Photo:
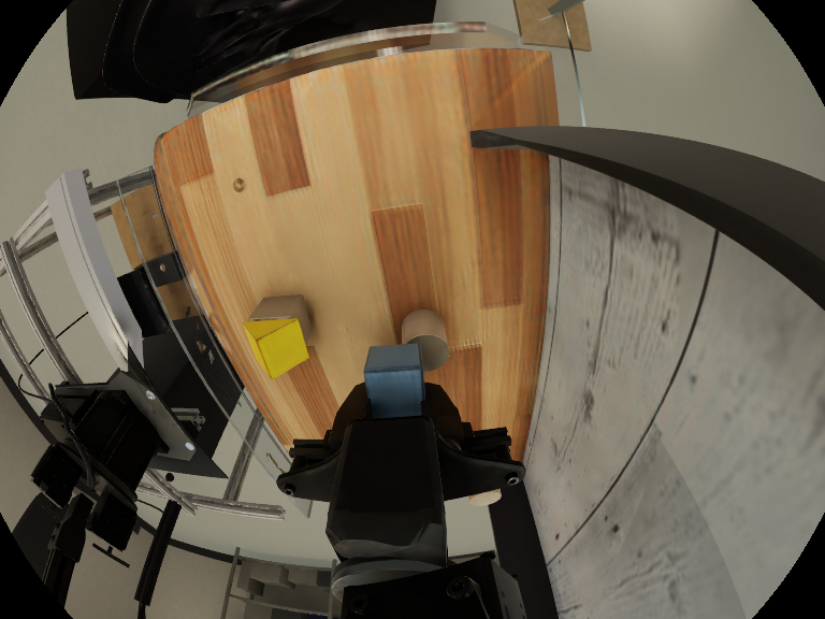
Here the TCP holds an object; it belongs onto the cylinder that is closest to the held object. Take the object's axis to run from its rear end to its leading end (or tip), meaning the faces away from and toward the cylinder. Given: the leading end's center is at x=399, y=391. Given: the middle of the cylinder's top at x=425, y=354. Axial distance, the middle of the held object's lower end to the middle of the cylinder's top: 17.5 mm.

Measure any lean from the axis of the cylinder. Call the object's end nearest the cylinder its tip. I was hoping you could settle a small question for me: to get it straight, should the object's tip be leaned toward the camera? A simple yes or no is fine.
Yes
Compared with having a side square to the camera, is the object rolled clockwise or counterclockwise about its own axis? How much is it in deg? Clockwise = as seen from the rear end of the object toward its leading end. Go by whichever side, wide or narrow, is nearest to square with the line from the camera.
5.9 degrees counterclockwise
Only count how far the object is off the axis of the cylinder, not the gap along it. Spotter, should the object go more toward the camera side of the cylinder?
Yes
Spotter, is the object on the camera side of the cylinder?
No
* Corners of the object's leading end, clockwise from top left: x=368, y=345, x=420, y=341, x=426, y=429, x=381, y=432
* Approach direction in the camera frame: [-0.04, -0.50, 0.86]
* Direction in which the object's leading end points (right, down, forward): [-0.03, -0.30, 0.95]
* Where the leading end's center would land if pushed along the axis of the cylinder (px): x=399, y=371
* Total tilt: 13.0 degrees
